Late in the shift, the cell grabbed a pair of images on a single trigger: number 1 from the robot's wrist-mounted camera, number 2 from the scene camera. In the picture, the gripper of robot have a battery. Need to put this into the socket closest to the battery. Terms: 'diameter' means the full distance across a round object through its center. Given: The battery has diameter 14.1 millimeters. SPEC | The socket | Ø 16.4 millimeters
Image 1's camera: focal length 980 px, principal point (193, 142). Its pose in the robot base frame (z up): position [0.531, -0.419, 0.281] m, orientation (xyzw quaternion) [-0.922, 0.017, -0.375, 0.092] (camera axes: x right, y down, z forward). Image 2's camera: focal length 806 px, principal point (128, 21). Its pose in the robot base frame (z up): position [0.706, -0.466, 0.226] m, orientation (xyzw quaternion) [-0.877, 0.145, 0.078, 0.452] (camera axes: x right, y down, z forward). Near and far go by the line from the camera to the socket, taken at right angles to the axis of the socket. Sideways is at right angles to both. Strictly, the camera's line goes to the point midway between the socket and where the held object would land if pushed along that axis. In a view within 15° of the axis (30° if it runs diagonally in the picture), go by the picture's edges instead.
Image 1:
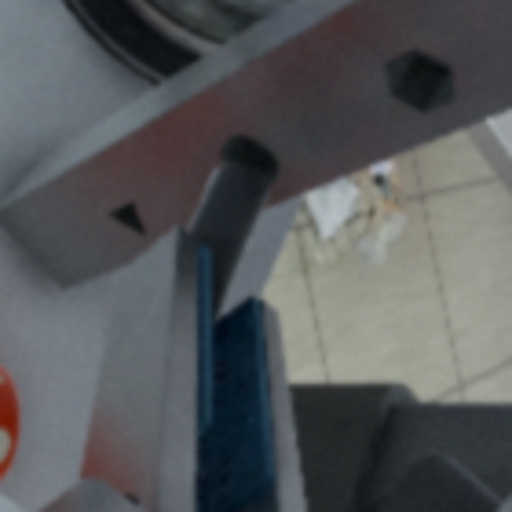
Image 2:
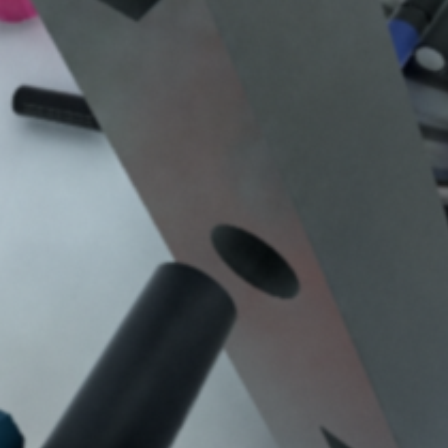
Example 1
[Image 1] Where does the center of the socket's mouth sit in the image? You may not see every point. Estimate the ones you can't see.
(249, 161)

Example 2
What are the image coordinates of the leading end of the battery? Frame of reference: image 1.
(243, 178)

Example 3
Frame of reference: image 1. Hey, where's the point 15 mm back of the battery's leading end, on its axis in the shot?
(222, 225)

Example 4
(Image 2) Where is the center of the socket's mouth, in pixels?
(253, 261)

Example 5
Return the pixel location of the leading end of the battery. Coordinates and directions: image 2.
(199, 286)

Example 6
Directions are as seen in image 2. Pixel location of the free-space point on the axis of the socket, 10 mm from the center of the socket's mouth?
(219, 311)

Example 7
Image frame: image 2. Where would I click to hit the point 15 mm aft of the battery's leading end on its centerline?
(150, 371)

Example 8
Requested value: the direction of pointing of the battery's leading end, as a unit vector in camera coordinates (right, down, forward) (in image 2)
[0.51, -0.57, 0.65]

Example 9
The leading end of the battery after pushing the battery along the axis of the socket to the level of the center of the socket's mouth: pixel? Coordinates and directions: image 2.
(237, 234)

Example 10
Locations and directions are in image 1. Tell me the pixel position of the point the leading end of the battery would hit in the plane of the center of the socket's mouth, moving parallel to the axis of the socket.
(263, 151)

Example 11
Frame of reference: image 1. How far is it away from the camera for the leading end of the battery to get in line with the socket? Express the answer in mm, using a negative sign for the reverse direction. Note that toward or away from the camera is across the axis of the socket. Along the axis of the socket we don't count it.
6.0

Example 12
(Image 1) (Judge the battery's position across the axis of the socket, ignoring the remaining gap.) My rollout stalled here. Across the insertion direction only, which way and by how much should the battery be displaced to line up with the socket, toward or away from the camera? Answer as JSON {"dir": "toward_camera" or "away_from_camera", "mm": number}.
{"dir": "away_from_camera", "mm": 6.0}

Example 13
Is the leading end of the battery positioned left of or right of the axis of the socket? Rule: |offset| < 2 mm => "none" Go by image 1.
none

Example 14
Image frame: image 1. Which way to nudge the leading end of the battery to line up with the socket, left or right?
left

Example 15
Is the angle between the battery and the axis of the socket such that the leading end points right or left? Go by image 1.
left

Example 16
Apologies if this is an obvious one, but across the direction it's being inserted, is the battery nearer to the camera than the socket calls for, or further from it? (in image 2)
nearer

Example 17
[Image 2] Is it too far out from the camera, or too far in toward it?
Too far in toward the camera, 4.3 mm.
